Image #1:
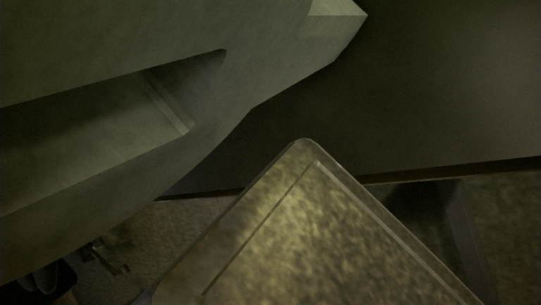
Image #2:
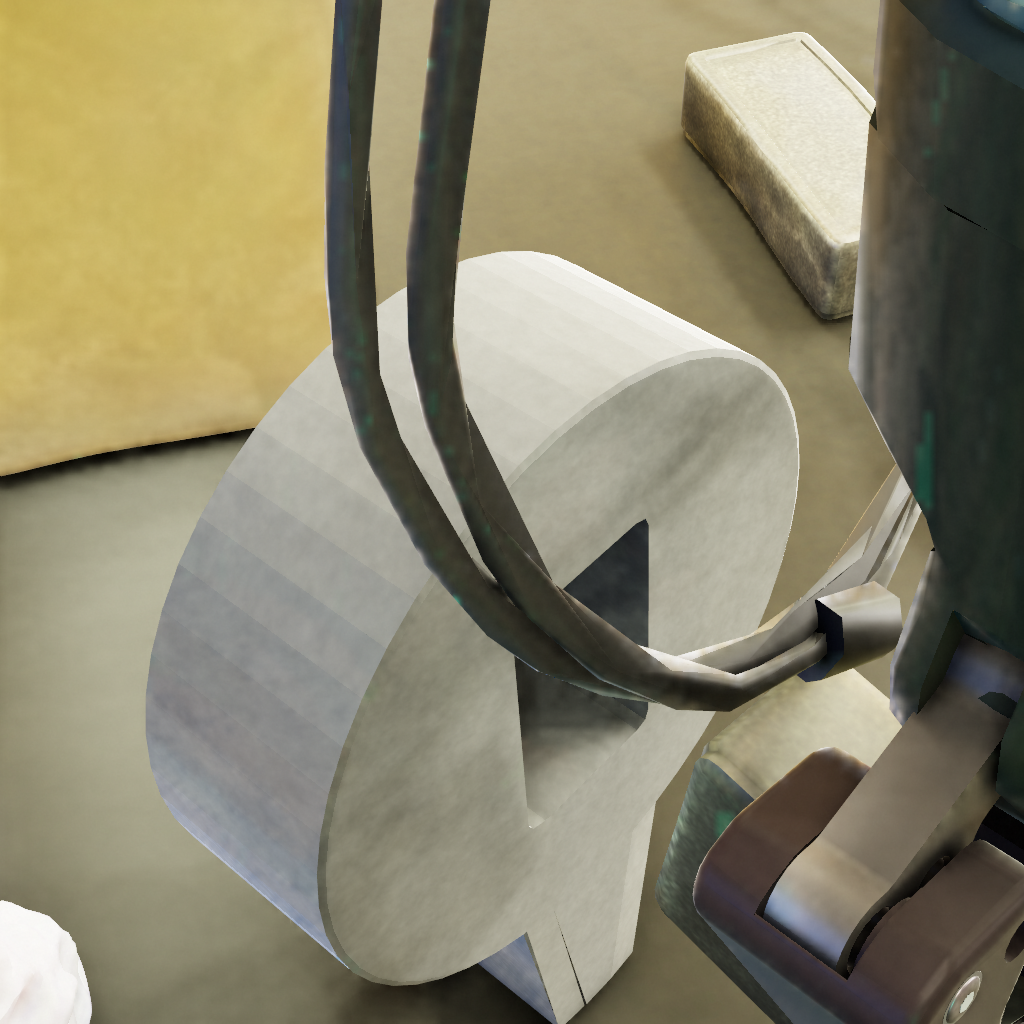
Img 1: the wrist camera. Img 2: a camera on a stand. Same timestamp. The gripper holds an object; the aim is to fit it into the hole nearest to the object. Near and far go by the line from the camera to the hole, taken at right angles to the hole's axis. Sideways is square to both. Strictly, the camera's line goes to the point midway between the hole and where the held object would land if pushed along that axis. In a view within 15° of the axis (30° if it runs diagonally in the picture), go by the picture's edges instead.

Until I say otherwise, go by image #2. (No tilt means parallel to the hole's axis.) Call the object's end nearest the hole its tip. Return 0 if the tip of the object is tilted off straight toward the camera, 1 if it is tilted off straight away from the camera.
0
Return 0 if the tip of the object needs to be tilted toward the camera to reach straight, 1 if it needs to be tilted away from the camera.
1
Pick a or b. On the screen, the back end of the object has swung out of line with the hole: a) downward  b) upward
a
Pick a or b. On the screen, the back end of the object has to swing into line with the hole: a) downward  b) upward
b
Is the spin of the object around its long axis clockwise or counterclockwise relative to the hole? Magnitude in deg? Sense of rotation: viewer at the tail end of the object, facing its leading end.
Clockwise, 1.8°
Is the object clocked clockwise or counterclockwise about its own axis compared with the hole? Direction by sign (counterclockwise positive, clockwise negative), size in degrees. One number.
-1.8
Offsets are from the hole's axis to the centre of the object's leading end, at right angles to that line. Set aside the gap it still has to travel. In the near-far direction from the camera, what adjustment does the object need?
Move it nearer the camera.
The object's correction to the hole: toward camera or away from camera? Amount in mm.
Toward camera, 3.4 mm.
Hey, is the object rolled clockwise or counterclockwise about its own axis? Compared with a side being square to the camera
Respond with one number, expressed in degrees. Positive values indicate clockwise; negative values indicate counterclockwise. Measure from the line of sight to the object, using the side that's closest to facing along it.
+29.7
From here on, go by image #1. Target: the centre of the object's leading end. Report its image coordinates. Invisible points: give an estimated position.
(209, 221)
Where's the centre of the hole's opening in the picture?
(113, 129)
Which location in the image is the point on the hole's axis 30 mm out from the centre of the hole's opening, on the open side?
(199, 236)
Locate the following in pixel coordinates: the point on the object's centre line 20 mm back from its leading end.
(278, 292)
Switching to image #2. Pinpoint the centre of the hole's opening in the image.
(586, 680)
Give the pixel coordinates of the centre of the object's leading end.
(726, 773)
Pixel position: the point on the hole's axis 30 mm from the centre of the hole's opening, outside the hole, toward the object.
(724, 773)
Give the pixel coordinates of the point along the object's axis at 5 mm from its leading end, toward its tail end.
(748, 793)
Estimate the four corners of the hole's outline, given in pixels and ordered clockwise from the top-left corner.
(512, 632), (648, 512), (648, 720), (529, 835)
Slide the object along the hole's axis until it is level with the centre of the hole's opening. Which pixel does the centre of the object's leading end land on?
(593, 685)
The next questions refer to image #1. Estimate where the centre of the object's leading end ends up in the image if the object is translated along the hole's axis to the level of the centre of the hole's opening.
(126, 120)
